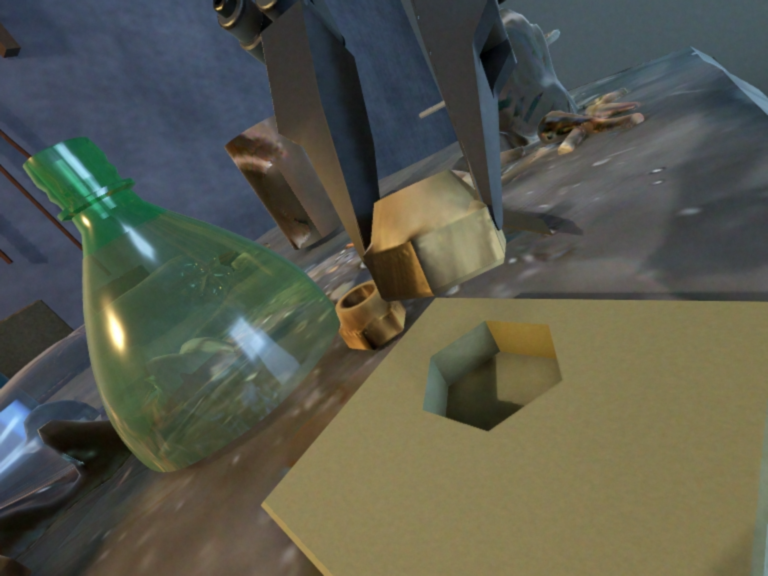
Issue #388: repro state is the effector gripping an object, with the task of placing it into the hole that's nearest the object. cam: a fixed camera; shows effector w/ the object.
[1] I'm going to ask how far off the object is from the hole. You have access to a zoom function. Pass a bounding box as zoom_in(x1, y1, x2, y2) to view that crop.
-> zoom_in(230, 80, 670, 520)
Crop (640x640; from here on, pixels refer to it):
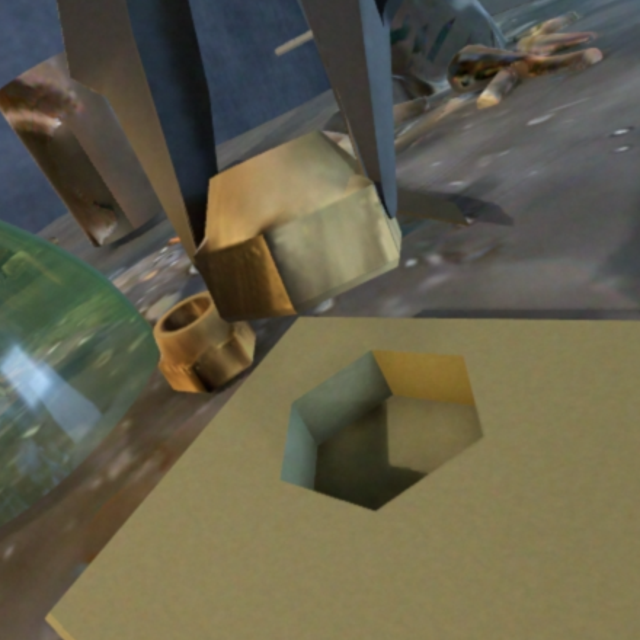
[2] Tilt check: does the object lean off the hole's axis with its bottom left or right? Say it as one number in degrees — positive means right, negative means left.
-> -5
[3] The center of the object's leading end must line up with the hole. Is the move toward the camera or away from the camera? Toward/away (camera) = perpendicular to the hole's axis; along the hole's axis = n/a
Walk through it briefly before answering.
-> Bottom at (315, 281), hole at (372, 416)
Gap along the axis ≈ 23.6 mm
Pushed straight in, it lands at (378, 405)
Its miss has a component of 8.4 px away from the camera
Scale that way ≈ 4.39 px/mm
Offset = 8.4 / 4.39 = 1.9 mm
Answer: Toward
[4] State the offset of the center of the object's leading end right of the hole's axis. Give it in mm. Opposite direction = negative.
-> 1.6
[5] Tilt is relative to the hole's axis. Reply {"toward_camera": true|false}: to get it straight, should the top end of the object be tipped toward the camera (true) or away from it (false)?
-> {"toward_camera": true}
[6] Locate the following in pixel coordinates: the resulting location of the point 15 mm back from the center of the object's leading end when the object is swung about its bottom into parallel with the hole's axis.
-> (267, 186)
